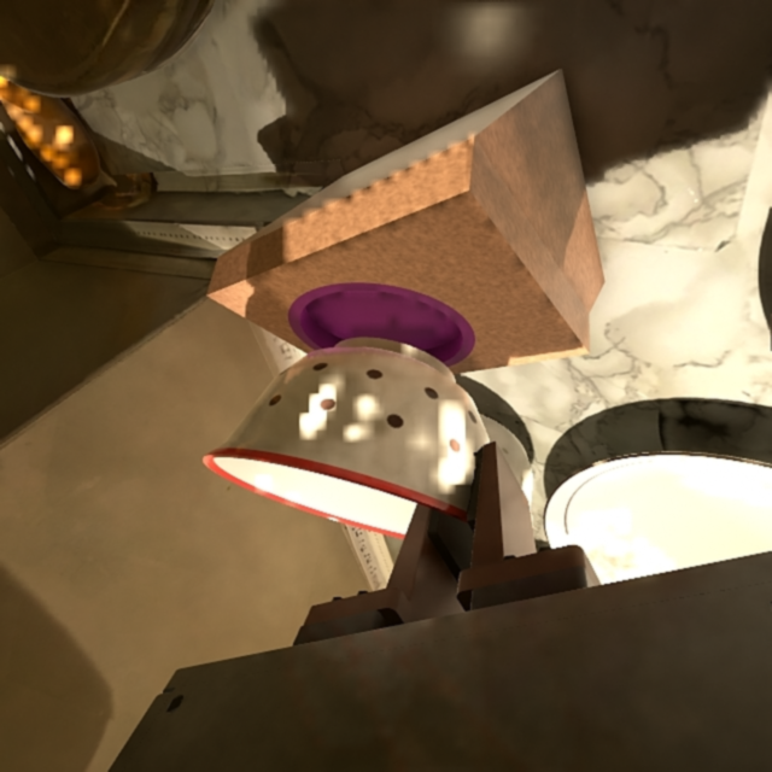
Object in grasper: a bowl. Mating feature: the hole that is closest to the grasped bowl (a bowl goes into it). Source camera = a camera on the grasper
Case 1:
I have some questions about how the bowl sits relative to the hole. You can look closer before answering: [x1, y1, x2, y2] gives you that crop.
[210, 230, 590, 610]
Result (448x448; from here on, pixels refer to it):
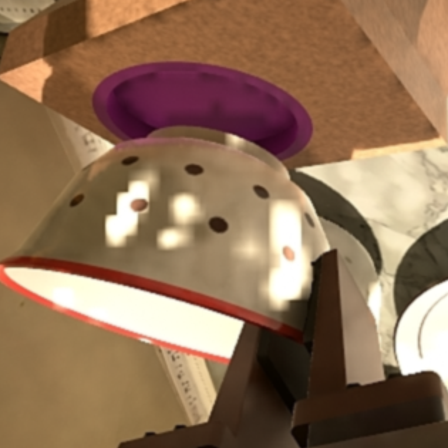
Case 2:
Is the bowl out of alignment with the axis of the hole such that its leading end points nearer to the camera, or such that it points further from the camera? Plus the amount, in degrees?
Further, 1°
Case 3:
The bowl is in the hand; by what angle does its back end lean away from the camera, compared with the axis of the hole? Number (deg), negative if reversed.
-1
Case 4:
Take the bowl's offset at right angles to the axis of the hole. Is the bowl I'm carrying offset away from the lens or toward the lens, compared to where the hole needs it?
It's offset toward the lens.
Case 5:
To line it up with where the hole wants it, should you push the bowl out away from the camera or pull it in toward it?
Push out
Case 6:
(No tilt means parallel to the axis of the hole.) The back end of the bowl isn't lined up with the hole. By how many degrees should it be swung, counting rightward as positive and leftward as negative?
+7°
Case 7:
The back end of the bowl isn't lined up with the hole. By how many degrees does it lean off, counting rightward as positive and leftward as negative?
-7°
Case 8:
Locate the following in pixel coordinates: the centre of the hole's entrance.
(201, 123)
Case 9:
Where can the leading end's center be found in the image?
(216, 165)
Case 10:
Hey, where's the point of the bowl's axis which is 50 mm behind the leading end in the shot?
(177, 299)
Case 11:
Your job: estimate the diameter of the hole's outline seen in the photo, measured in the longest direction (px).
194 px
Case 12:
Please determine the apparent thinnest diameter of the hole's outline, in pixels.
88 px
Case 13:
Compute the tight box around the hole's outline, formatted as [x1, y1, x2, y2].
[106, 71, 298, 163]
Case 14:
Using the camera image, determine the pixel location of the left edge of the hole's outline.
(106, 109)
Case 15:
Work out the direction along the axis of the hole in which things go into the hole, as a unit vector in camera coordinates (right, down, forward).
[0.14, -0.92, 0.36]
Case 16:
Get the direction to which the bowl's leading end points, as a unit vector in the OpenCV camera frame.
[0.26, -0.89, 0.37]
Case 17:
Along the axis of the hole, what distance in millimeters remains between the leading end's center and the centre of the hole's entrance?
22 mm
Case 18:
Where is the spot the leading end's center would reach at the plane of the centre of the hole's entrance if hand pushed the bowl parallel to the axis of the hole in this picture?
(223, 110)
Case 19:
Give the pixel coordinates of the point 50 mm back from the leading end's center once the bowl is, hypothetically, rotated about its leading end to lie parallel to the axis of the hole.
(196, 304)
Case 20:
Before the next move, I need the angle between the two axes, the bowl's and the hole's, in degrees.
7°
